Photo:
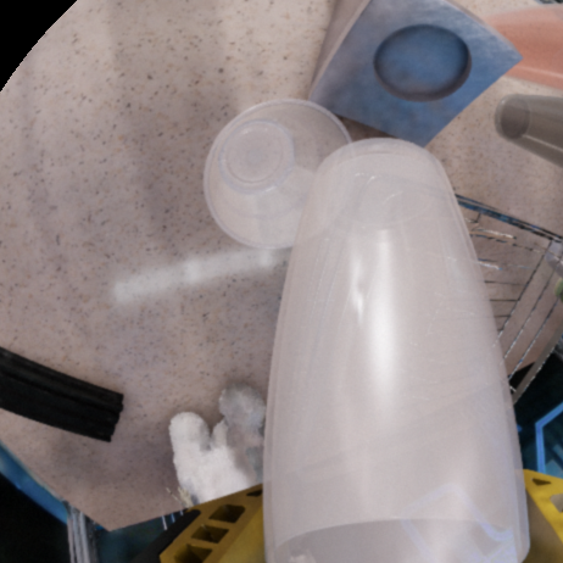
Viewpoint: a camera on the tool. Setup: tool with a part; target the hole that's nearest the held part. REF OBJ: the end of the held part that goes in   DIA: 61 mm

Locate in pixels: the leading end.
(380, 188)
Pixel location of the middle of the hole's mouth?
(422, 65)
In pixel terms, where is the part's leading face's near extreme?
(367, 137)
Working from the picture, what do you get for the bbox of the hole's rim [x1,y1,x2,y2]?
[372, 24, 471, 102]
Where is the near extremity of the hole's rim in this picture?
(419, 24)
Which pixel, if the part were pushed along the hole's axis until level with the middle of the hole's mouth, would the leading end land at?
(375, 72)
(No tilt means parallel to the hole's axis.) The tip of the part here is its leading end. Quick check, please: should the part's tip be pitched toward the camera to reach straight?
Yes
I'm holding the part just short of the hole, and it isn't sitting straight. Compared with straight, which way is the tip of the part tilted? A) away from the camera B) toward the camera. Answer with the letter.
A
